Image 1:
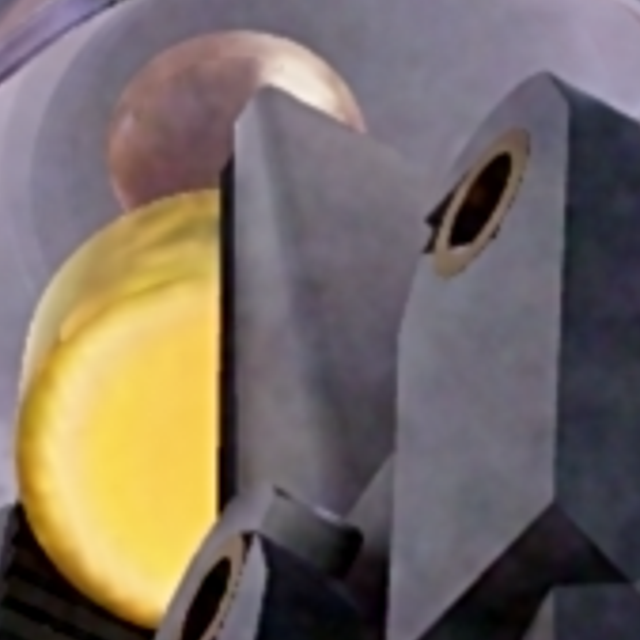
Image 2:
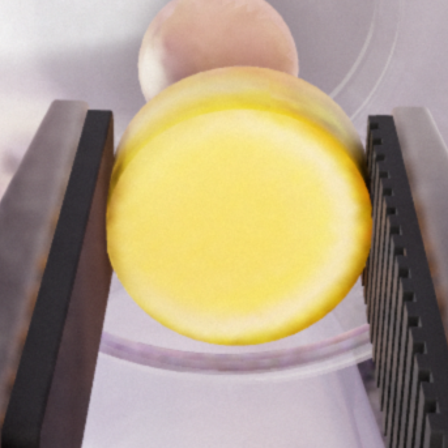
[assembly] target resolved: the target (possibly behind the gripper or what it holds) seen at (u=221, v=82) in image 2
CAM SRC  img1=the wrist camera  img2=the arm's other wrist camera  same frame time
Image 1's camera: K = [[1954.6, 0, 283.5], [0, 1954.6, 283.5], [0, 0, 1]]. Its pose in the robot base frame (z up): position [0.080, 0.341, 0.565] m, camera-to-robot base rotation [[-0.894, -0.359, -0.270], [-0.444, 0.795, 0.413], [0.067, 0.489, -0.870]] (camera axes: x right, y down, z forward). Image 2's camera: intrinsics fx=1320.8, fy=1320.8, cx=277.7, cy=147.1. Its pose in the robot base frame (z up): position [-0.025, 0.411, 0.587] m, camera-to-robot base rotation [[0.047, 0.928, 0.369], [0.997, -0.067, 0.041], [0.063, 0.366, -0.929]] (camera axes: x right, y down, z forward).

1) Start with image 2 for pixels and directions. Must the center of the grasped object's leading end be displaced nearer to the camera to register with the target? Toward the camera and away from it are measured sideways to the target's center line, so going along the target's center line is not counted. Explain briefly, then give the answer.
Image 2: leading end at (239, 181), target at (221, 82)
Image 1: leading end at (223, 372), target at (240, 189)
Let g be the gap along the axis, d the offset away from image 2's camera, and s the offset to the right in image 2
s ≈ 1.4 mm
In image 2 it looks 12.5 mm out along the axis: 0.32 g + 0.95 d - 0.01 s = 12.5
In image 1 it looks 14.2 mm out along the axis: 0.45 g - 0.45 d + 0.77 s = 14.2
Solving: g = 31.7 mm, d = 2.5 mm
So: Yes
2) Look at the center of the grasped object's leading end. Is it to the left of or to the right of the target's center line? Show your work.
Leading end at (239, 181), target at (221, 82)
Gap along the axis ≈ 31.7 mm
Pushed straight on, it lands at (232, 97)
Its miss has a component of 9.6 px to the right
Scale that way ≈ 6.77 px/mm
Offset = 9.6 / 6.77 = 1.4 mm
So: Right
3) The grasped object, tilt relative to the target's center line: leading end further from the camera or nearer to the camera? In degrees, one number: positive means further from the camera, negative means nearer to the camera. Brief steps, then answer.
Leading end at (239, 181)
10 mm back along its center line: (238, 215)
If it were straight, that would be at (243, 213)
The difference has a component of 0.8 px further from the camera
At about 7.66 px/mm, that's 0.8 / 7.66 = 0.1 mm
Its rear end leans asin(0.1 / 10) = 1° that way, so its leading end points nearer to the camera
So: -1
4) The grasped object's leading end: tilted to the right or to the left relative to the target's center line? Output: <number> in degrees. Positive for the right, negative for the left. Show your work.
Leading end at (239, 181)
10 mm back along its center line: (238, 215)
If it were straight, that would be at (243, 213)
The difference has a component of 5.1 px to the left
At about 8.41 px/mm, that's 5.1 / 8.41 = 0.6 mm
Its rear end leans asin(0.6 / 10) = 3° that way, so its leading end points to the right
So: 3
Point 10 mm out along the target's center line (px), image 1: (245, 239)
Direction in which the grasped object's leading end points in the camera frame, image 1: [-0.08, -0.44, 0.90]
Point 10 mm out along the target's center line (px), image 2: (223, 105)
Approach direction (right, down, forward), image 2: [-0.06, -0.37, 0.93]
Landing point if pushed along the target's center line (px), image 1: (209, 192)
